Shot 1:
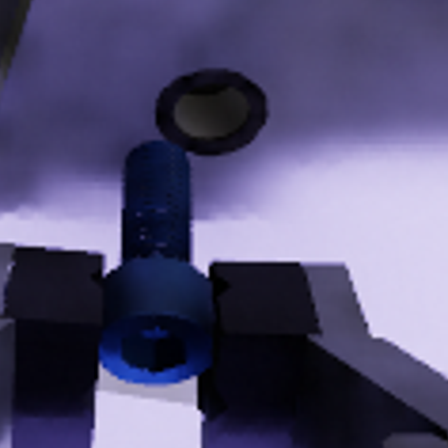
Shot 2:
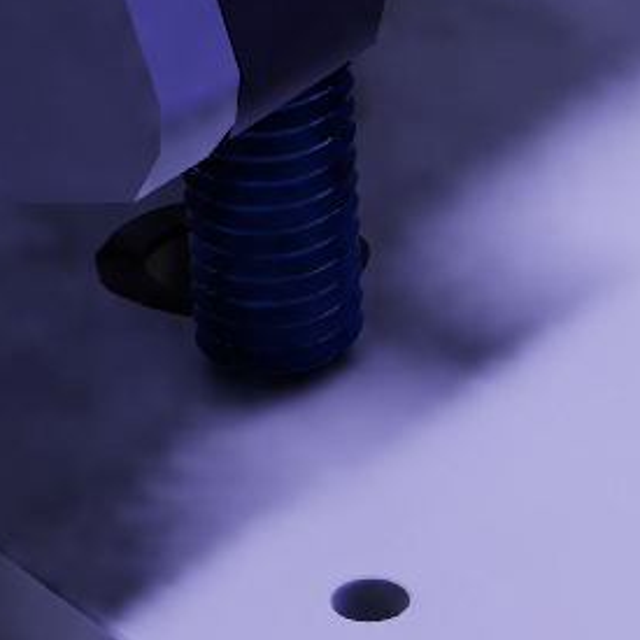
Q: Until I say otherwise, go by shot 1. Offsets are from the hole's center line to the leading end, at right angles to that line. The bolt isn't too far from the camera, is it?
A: Yes, it is.
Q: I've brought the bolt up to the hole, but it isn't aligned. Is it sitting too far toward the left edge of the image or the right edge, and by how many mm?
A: The left edge, 7.0 mm
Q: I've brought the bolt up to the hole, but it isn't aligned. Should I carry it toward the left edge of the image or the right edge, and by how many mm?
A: The right edge, 7.0 mm
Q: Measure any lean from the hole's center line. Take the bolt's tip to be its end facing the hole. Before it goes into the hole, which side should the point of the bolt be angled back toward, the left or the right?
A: It should be angled back toward the left.
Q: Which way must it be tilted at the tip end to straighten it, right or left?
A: left
